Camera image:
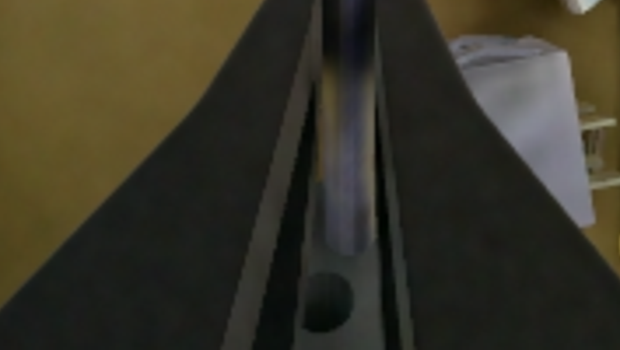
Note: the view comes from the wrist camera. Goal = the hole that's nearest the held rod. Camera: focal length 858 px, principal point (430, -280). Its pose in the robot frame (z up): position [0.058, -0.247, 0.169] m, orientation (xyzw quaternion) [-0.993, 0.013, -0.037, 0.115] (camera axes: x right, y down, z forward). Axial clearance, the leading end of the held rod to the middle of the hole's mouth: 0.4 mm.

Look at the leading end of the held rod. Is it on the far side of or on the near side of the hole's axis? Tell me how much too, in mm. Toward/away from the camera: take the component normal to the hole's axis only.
8.6 mm to the far side

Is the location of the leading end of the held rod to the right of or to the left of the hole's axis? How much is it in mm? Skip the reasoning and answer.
3.6 mm right

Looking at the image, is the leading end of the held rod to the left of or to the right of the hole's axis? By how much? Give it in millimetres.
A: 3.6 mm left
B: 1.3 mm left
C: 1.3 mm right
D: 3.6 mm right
D

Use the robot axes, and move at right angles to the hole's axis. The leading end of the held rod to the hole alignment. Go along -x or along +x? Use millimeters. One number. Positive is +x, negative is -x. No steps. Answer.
-3.5

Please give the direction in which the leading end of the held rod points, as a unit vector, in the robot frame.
[-0.02, -0.84, -0.55]

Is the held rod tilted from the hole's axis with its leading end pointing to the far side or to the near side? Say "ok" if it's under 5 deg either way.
ok

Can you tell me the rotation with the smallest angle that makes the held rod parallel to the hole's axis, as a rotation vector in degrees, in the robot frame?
[0, 0, -1]

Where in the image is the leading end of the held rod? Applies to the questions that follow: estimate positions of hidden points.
(350, 237)

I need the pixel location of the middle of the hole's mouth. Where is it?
(323, 301)

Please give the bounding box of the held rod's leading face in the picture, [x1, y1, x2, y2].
[325, 214, 376, 260]

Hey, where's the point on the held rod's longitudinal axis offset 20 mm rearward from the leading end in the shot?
(350, 125)

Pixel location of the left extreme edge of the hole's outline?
(290, 303)

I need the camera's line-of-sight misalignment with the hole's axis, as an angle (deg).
36

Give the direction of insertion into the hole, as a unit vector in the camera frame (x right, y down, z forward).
[-0.04, 0.94, 0.34]

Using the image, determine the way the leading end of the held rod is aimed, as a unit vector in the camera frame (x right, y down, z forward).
[-0.03, 0.94, 0.34]

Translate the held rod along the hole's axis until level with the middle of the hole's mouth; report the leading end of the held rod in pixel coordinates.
(350, 239)
